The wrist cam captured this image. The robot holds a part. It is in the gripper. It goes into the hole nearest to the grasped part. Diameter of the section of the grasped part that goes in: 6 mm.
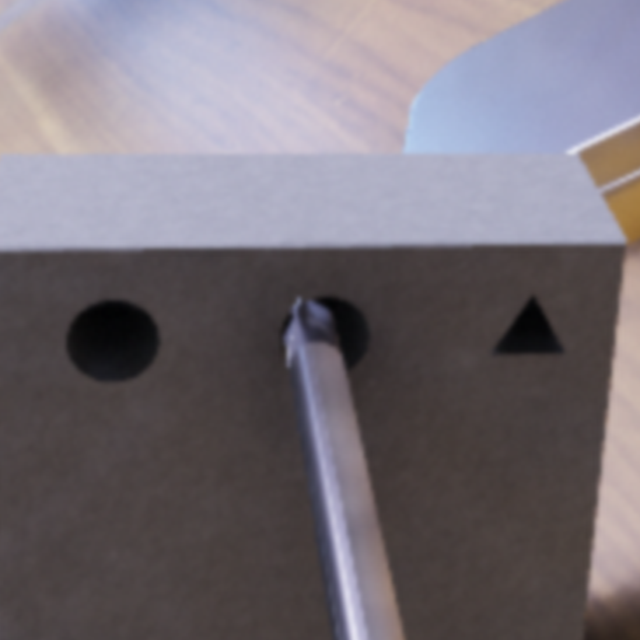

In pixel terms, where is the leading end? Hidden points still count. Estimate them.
(304, 305)
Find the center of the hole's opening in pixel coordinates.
(324, 338)
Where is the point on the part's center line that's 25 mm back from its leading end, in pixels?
(325, 420)
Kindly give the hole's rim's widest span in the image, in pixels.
91
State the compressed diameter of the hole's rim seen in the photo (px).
79
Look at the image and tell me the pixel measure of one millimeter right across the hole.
8.4
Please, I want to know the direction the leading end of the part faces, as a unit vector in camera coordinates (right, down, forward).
[-0.12, -0.33, 0.94]
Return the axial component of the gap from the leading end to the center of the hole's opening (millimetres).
5.0
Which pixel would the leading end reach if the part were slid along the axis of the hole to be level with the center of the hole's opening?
(300, 284)
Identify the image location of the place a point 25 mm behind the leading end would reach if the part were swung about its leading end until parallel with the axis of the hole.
(327, 421)
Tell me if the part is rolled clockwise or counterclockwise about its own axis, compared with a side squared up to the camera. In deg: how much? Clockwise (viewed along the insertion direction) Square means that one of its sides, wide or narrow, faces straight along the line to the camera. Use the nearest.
23° clockwise
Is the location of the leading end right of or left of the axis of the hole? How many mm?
1.5 mm left
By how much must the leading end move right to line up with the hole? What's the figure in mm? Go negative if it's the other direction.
+1.5
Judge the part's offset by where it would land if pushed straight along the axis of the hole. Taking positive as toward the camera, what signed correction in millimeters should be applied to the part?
-7.7 mm
